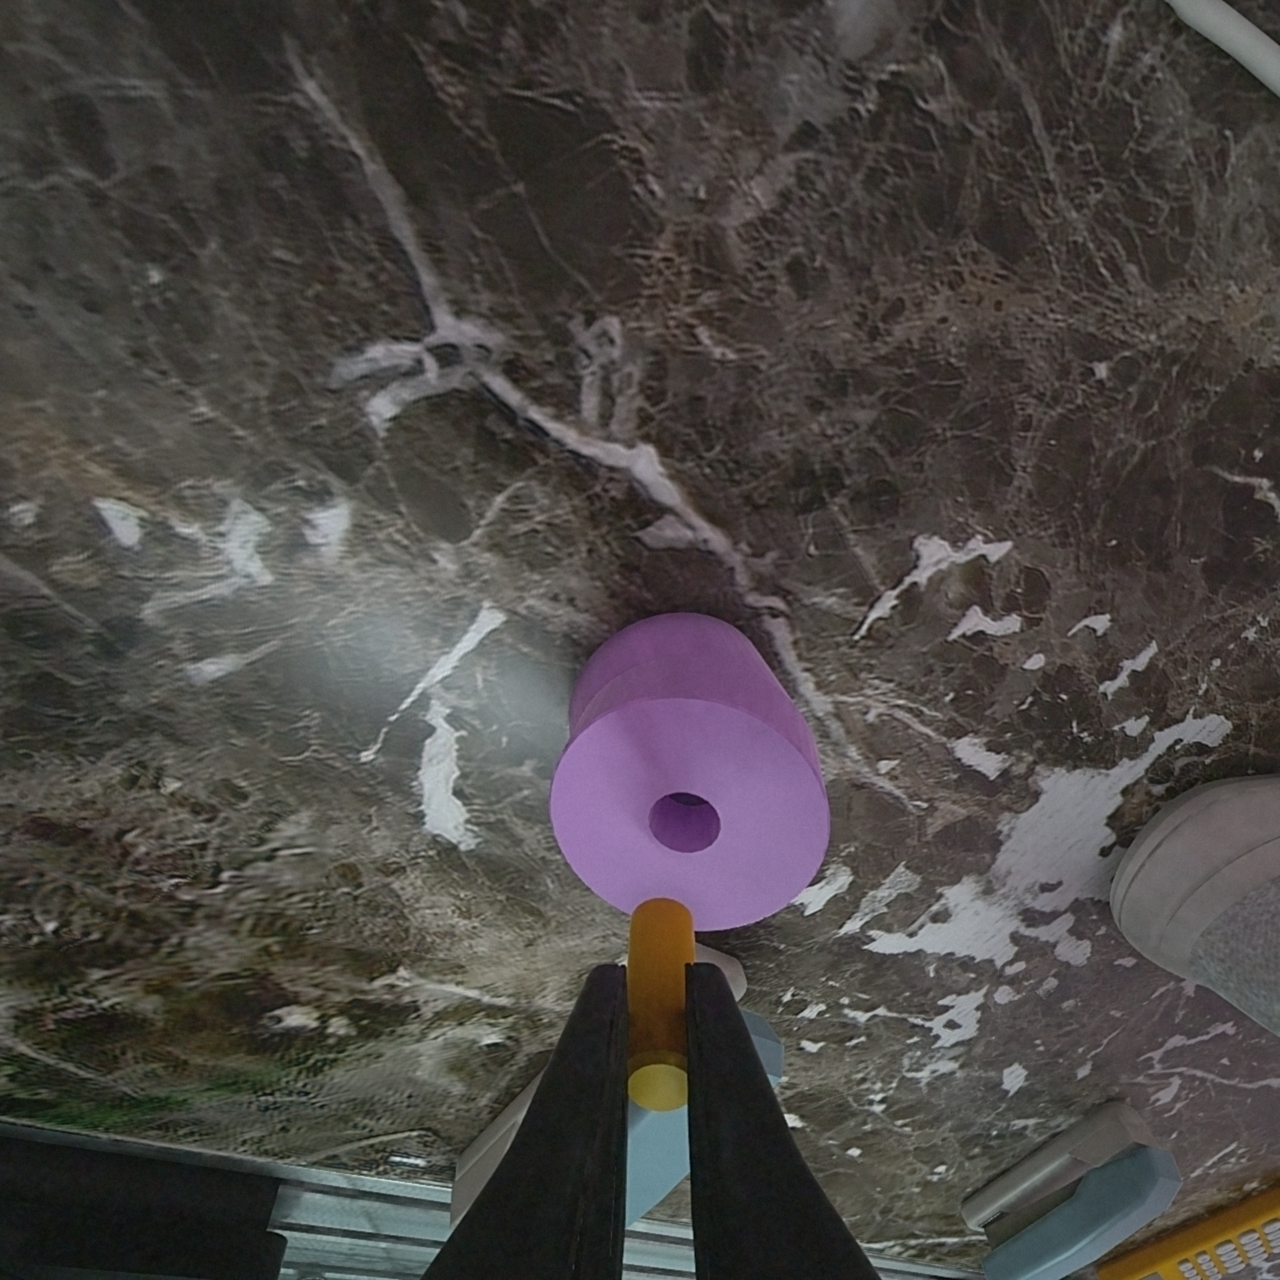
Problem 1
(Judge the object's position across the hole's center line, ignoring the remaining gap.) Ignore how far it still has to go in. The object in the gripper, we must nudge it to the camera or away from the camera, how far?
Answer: To the camera, 11.6 mm.
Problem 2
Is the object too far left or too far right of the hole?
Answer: left
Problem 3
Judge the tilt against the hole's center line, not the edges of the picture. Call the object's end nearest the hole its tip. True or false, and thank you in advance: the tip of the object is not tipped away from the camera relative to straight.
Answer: False
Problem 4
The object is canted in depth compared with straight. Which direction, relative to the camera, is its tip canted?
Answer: Away from the camera
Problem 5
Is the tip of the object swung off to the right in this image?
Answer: No.
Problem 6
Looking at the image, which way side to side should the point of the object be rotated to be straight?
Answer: Right
